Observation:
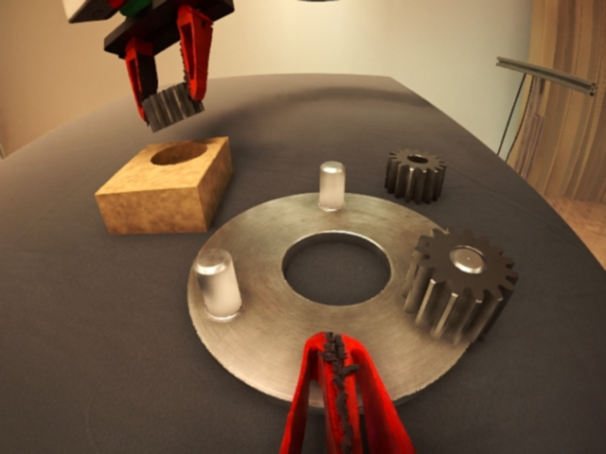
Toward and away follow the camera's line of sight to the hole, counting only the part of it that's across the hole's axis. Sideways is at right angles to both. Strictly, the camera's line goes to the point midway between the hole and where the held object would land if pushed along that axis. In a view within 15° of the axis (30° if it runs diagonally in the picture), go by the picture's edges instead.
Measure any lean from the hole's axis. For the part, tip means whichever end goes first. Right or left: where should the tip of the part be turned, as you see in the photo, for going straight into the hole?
left
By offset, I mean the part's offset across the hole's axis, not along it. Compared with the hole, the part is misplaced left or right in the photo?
Right
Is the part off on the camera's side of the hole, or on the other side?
the other side
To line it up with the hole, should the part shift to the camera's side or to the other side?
the camera's side
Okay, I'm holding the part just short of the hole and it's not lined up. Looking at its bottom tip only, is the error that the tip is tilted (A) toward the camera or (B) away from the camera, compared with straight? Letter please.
A
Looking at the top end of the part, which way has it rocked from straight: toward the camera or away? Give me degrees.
Away from the camera, 11.9°
